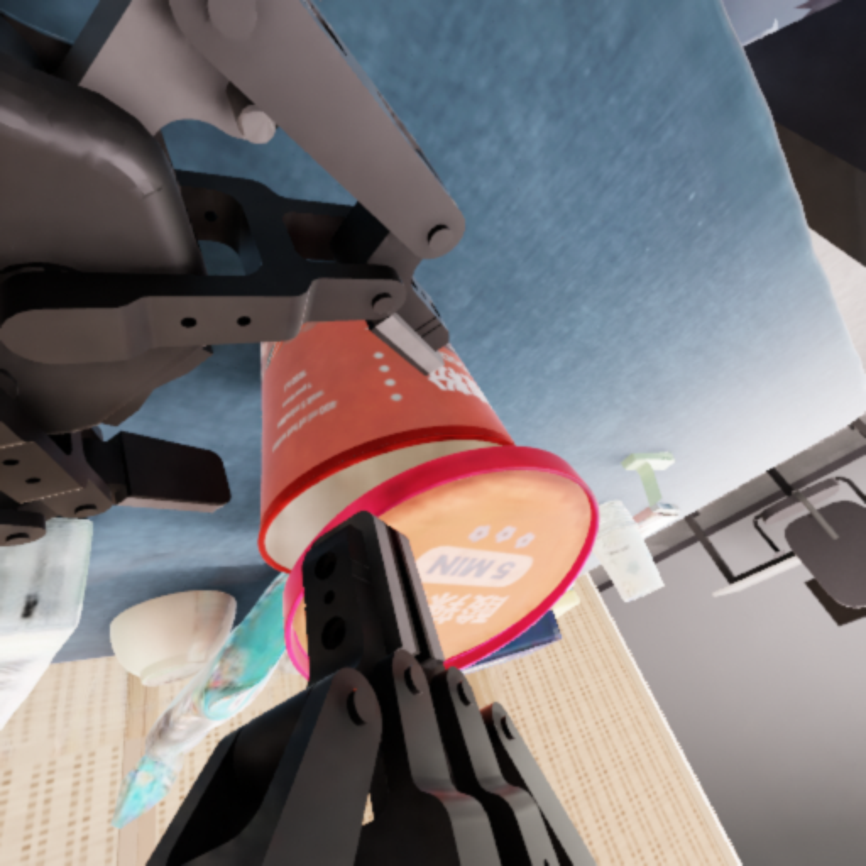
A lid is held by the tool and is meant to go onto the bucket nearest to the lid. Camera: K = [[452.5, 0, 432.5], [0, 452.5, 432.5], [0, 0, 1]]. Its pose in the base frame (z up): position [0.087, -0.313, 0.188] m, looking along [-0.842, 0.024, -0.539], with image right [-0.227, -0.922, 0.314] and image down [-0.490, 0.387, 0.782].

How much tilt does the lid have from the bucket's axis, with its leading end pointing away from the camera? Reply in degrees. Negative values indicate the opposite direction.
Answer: 14.0
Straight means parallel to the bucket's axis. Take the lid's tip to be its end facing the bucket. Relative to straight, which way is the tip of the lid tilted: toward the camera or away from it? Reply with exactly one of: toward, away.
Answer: away
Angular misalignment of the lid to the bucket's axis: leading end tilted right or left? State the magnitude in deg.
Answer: left, 3.5°
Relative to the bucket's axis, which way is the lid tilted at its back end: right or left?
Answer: right
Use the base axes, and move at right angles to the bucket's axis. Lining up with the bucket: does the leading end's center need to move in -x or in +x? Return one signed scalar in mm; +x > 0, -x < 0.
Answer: 2.2
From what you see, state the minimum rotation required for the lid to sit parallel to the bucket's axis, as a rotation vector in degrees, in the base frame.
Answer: [-5, -13, 0]
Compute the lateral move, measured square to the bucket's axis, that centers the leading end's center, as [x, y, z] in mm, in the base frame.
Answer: [2.2, 10.1, 0.0]
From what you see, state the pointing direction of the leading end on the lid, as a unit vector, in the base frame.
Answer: [-0.23, 0.09, -0.97]
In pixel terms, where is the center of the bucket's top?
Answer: (403, 520)
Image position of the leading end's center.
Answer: (446, 566)
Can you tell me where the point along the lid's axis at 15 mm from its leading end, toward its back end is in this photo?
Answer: (461, 600)
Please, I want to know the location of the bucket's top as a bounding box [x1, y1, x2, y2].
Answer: [258, 436, 529, 579]
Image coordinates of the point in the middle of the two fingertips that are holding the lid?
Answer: (361, 560)
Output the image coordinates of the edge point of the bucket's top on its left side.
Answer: (269, 567)
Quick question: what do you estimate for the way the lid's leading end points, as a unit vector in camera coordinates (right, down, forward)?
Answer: [-0.34, -0.61, 0.72]
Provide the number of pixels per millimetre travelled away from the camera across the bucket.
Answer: 1.0
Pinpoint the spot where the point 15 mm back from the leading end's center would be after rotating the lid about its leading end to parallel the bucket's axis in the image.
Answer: (459, 604)
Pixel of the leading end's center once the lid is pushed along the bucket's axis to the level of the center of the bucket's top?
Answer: (427, 512)
